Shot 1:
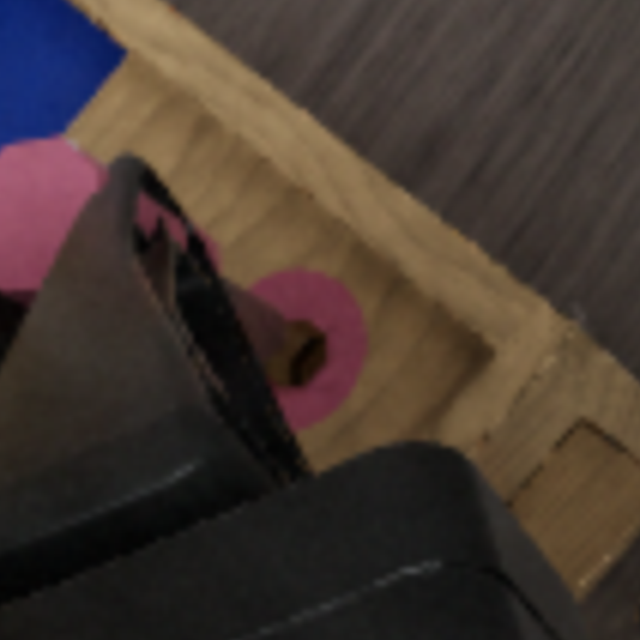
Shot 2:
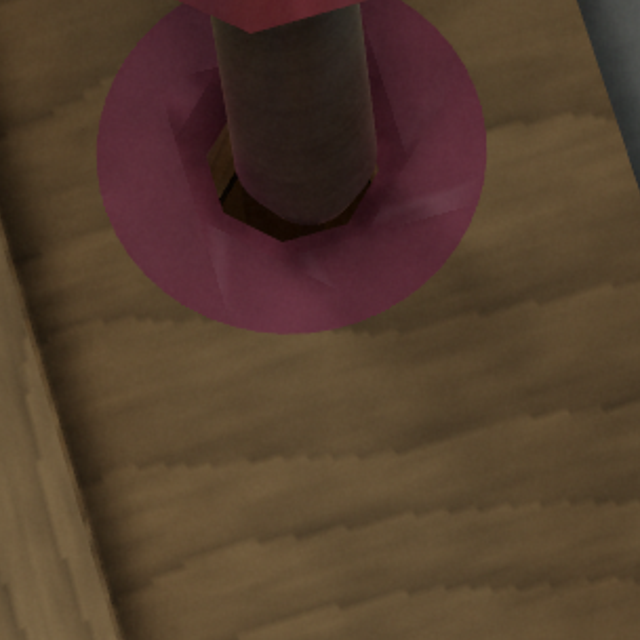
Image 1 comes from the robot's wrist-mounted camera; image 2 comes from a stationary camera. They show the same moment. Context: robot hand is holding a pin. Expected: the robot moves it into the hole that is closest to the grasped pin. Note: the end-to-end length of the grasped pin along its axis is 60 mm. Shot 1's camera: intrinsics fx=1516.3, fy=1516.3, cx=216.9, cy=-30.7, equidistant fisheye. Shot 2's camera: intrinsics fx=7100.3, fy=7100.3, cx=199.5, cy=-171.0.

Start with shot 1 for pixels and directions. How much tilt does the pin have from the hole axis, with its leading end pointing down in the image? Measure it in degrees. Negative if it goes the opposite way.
-1
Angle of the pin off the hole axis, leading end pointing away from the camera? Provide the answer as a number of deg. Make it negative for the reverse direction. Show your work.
If it were straight, the pin would be seen about 31° from end-on
It's seen about 25° from end-on
Its tail end leans 31 - 25 = 6° closer to the camera, so its leading end points farther from the camera
Answer: 6
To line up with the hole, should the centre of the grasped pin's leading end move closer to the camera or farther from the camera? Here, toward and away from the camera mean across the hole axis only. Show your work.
Shot 1: leading end at (268, 336), hole at (287, 349)
Shot 2: leading end at (310, 186), hole at (291, 150)
Let g be the gap along the axis, d the offset away from shot 1's camera, and s the offset downward in shot 1
s ≈ -0.2 mm
In shot 1 it looks 3.0 mm out along the axis: 0.5 g + 0.86 d = 3.0
In shot 2 it looks -2.1 mm out along the axis: 0.37 g - 0.86 d + 0.35 s = -2.1
Solving: g = 1.1 mm, d = 2.8 mm
Answer: Closer
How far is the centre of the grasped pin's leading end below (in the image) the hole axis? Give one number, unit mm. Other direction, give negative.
-0.2
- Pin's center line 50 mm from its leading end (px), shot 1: (80, 240)
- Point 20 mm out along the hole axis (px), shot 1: (213, 306)
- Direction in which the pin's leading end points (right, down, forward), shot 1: [0.40, 0.40, 0.82]
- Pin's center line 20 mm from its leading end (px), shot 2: (285, 12)
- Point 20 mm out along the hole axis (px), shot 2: (276, 12)
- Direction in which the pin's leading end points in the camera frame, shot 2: [0.08, 0.51, 0.86]
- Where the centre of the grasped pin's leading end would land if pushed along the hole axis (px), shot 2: (310, 193)
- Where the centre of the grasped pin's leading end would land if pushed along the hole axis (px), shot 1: (272, 338)
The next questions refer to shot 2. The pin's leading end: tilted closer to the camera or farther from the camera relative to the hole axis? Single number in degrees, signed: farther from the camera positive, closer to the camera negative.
-6
